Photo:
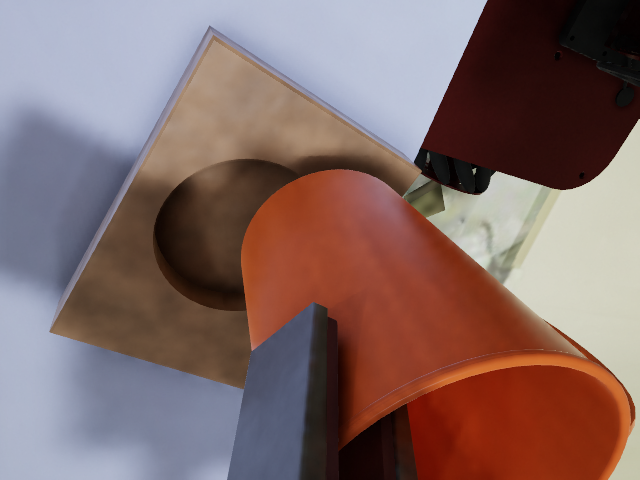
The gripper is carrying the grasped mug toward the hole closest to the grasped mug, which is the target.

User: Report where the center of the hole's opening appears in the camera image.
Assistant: (244, 241)
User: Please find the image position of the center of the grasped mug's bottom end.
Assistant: (328, 250)
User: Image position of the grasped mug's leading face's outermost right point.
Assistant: (409, 220)
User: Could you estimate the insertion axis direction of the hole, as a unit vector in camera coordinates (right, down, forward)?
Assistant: [-0.24, -0.50, 0.83]
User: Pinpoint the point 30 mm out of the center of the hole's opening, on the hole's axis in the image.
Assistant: (254, 283)
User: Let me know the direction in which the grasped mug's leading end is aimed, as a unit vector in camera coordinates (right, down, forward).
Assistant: [-0.26, -0.49, 0.83]
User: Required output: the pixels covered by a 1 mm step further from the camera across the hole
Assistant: 2.1
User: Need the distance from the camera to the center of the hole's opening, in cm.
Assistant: 20.6 cm
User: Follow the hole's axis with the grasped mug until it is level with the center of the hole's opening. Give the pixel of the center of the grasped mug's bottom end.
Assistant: (318, 229)
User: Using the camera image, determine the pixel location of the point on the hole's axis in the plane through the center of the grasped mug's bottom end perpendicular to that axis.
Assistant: (250, 263)
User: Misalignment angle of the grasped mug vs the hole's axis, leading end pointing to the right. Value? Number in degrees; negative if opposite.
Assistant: -1.2
